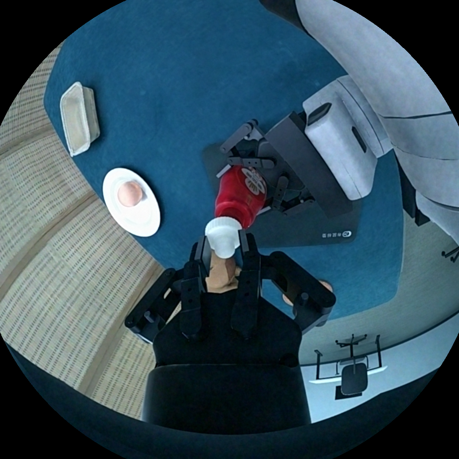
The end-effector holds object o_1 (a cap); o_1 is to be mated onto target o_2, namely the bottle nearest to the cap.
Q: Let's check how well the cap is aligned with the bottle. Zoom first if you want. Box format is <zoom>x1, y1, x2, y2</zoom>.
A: <zoom>160, 170, 260, 270</zoom>
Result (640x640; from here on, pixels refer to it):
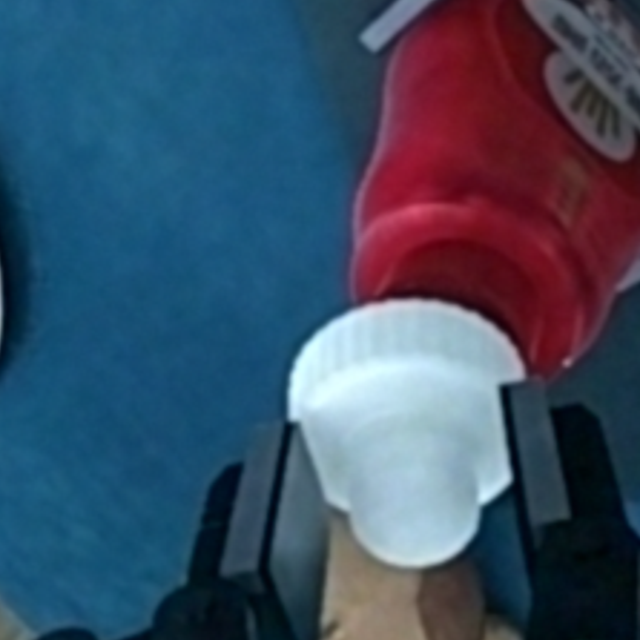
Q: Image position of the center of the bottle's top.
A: (446, 347)
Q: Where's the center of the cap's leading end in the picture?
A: (408, 390)
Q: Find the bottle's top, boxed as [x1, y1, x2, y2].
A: [363, 273, 530, 415]
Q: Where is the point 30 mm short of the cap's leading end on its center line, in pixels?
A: (415, 530)
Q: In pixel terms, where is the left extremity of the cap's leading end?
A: (293, 367)
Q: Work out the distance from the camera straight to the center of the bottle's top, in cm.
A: 19.3 cm
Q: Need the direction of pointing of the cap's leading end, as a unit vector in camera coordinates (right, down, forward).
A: [-0.06, -0.68, 0.73]
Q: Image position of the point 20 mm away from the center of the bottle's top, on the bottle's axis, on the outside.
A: (417, 418)
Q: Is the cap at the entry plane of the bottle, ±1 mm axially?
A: No
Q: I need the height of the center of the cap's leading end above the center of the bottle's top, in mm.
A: 13.0 mm
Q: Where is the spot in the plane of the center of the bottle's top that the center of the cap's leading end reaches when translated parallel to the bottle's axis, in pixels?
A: (427, 346)
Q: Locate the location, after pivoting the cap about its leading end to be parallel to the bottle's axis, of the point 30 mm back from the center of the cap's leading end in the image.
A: (354, 513)
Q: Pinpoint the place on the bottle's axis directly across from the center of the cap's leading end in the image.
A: (427, 391)
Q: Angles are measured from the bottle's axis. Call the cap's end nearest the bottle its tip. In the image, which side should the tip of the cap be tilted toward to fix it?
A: Right
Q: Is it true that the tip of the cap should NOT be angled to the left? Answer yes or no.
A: yes
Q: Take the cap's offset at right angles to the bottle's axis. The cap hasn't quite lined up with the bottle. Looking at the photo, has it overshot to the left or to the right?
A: It has overshot to the left.
